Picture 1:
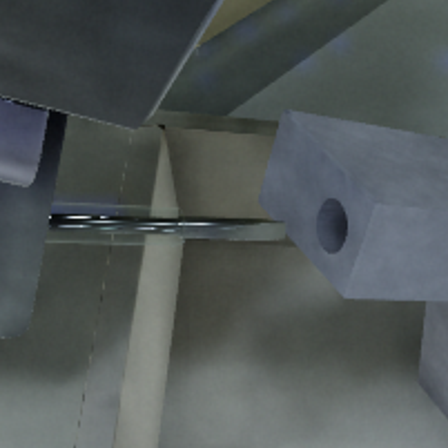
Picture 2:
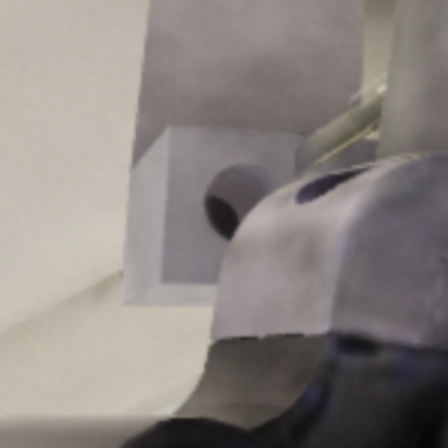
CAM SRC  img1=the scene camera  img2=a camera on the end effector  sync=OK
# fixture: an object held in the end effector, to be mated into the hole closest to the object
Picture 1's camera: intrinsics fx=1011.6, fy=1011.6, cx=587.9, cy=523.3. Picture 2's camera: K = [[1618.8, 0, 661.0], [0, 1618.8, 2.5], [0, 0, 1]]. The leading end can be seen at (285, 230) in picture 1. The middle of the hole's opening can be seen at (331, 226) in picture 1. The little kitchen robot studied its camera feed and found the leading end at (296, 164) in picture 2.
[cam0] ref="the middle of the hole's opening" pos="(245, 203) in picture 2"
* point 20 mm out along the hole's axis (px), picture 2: (288, 175)
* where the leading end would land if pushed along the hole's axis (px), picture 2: (287, 170)
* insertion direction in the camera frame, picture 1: [0.67, -0.14, 0.73]
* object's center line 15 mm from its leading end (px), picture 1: (166, 226)
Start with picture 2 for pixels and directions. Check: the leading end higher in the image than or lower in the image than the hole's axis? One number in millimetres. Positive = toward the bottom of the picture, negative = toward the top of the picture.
-3.2
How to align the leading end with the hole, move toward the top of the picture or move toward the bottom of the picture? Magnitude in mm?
3.2 mm down
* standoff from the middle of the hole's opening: 4.2 mm
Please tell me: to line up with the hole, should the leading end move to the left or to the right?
left
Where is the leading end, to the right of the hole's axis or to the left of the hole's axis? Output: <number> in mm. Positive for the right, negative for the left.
+3.6
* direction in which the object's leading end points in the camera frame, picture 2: [-0.63, 0.38, 0.68]
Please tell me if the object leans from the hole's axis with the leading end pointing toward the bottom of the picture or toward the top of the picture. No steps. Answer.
down
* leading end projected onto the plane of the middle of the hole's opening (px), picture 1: (311, 232)
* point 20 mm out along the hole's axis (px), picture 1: (190, 213)
